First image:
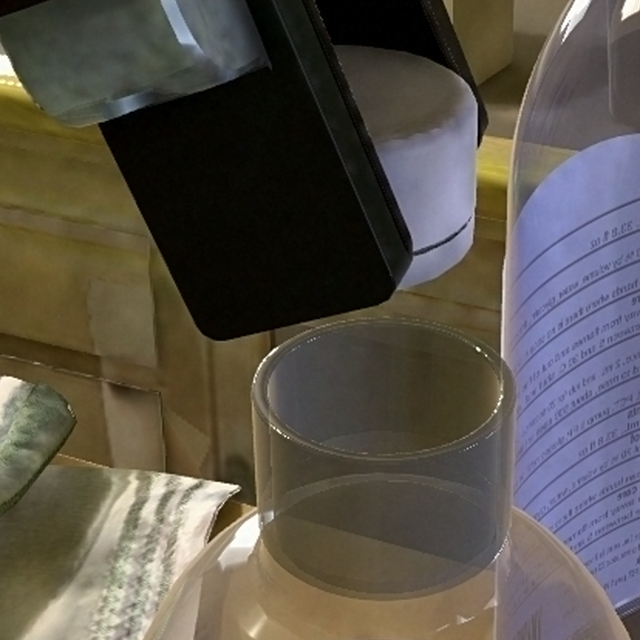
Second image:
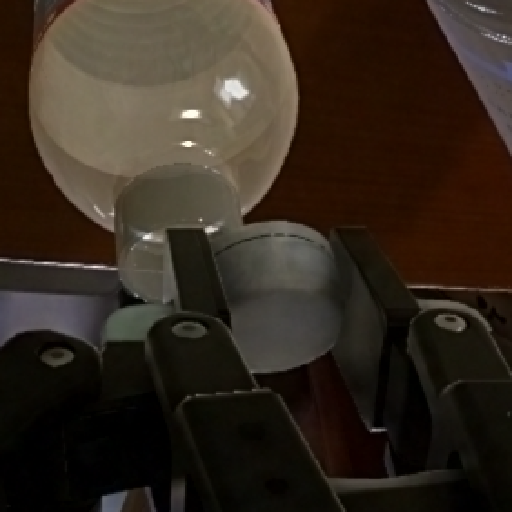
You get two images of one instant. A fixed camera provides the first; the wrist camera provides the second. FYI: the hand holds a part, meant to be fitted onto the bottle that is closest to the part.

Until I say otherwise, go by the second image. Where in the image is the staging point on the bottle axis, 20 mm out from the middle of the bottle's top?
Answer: (193, 346)

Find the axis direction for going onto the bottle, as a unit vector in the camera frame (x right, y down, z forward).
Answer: [-0.06, -0.68, 0.74]

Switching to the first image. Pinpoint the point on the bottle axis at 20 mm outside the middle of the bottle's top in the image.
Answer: (383, 196)

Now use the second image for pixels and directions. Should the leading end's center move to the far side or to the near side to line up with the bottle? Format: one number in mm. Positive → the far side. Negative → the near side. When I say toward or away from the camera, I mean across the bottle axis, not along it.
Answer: +5

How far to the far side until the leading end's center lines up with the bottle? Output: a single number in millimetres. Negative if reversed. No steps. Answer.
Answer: +5

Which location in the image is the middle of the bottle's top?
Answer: (183, 265)

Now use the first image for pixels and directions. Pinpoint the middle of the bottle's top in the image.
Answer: (383, 383)

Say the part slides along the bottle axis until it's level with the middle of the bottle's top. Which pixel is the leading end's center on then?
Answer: (345, 304)

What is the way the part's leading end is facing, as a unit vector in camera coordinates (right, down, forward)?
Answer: [-0.01, 0.85, 0.52]

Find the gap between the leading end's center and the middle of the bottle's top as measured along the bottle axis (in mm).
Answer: 8

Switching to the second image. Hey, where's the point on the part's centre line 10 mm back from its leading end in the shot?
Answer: (271, 310)

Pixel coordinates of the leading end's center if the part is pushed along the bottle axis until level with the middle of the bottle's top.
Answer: (256, 236)

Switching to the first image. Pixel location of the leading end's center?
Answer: (345, 232)

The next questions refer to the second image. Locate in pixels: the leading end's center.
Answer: (263, 268)

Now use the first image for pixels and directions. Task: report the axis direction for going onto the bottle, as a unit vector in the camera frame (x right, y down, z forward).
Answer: [0.00, 0.85, 0.52]

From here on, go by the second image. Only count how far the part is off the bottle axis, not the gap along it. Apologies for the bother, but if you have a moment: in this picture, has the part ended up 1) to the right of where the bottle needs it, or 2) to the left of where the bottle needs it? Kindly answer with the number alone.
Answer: 1

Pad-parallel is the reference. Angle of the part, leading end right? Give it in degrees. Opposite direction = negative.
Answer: -1
